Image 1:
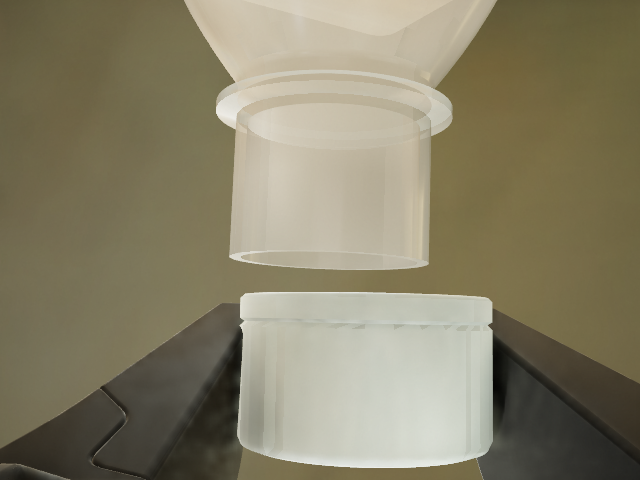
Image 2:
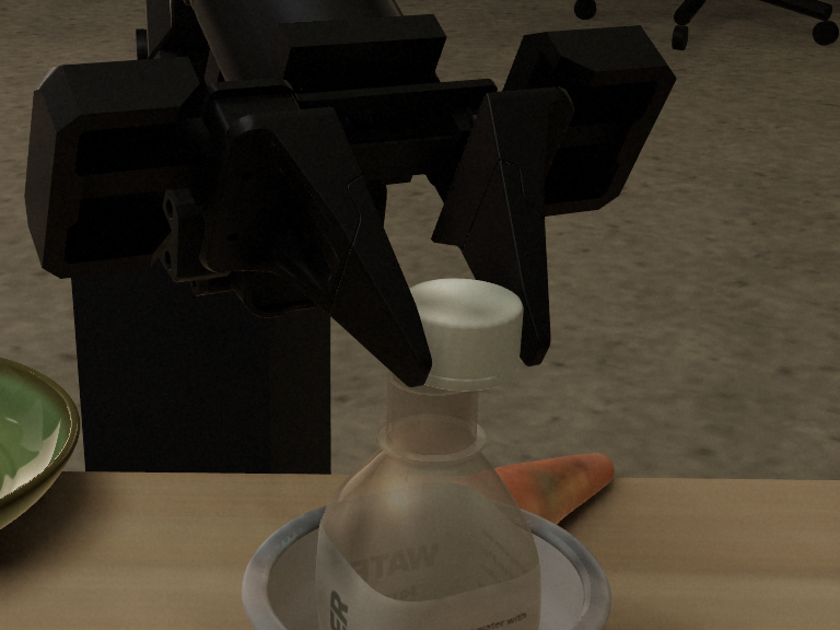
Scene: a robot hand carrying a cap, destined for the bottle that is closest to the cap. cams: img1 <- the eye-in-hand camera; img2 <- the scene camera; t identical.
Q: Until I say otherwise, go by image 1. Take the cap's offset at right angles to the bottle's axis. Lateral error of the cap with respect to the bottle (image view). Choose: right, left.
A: Right
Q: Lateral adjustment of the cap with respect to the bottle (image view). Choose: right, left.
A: Left
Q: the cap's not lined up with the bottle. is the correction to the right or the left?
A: to the left
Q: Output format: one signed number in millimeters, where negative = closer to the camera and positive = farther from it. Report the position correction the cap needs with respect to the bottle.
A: -5
